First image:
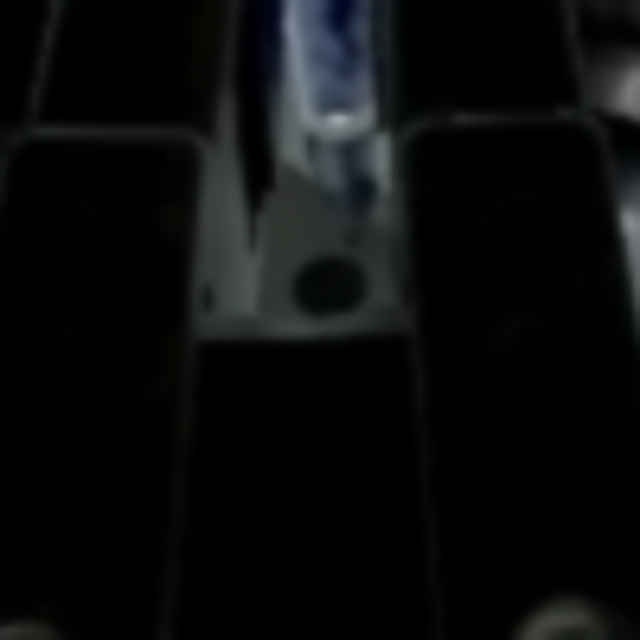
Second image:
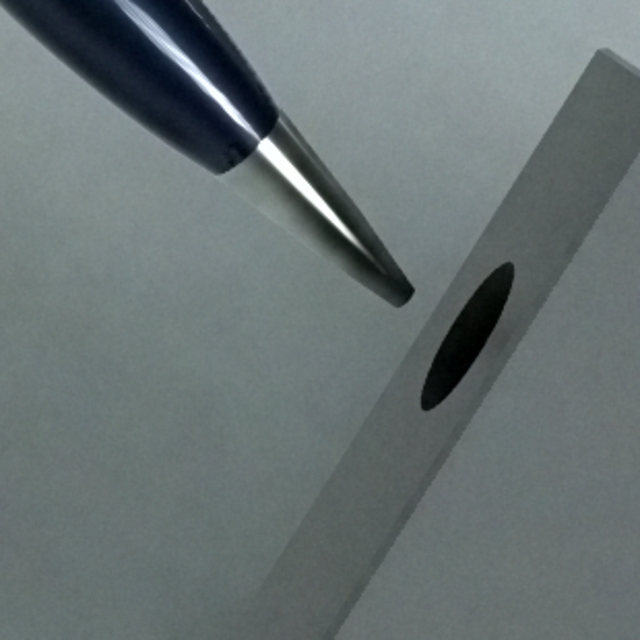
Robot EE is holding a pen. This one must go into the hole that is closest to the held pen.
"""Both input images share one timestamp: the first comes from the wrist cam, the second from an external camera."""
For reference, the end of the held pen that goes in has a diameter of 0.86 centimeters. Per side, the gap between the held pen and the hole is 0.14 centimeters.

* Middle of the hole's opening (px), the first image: (330, 287)
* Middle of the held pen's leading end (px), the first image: (354, 243)
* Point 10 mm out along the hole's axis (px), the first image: (322, 245)
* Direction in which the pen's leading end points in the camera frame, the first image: [0.03, 0.38, 0.92]
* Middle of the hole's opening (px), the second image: (467, 336)
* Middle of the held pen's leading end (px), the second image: (404, 297)
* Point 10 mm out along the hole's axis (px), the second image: (339, 258)
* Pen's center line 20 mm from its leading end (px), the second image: (203, 99)
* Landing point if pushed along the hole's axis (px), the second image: (449, 325)
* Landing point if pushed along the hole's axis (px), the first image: (356, 258)

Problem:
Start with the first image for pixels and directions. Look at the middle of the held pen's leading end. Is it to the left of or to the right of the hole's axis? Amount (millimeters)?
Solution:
Right, 4.5 mm

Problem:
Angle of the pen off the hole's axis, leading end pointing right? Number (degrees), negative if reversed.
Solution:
-1

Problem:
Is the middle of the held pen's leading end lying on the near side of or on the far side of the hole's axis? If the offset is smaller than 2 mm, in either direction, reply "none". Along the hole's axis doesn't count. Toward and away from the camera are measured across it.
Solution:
Far side

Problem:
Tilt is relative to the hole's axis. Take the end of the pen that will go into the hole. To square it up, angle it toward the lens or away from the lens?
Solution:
Toward the lens

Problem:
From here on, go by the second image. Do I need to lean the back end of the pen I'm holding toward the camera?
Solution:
No.

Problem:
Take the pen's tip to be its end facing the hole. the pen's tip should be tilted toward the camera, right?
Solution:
yes
